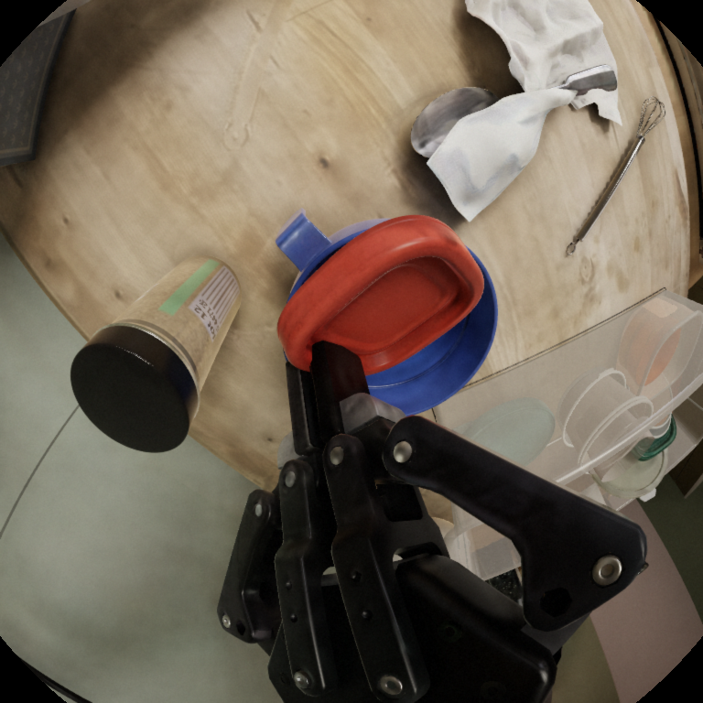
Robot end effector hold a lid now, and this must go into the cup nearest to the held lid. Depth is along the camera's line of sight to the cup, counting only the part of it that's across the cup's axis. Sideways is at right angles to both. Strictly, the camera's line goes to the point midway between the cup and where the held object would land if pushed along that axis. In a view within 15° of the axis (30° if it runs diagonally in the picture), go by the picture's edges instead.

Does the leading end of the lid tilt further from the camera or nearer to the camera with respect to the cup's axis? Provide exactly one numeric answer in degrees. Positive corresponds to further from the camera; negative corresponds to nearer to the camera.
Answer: -33
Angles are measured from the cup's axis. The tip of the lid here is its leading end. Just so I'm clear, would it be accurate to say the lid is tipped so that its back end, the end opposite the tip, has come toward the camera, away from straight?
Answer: No
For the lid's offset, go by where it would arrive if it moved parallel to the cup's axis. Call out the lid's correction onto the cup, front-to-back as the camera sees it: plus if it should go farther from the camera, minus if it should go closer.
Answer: +31.2 mm
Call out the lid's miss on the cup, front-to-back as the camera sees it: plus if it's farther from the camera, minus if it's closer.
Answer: -31.2 mm
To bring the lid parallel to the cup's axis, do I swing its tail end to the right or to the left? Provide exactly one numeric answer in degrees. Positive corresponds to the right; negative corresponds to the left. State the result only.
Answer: -3
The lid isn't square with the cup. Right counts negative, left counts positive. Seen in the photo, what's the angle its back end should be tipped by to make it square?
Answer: 3°
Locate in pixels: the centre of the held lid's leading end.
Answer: (382, 306)
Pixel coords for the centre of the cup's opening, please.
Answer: (397, 339)
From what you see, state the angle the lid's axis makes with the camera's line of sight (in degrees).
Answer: 60
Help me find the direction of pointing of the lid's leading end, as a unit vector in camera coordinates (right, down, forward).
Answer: [-0.37, -0.83, 0.42]
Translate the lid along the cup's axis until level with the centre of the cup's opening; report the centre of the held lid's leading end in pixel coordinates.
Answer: (371, 282)
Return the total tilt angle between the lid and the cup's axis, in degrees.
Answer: 33
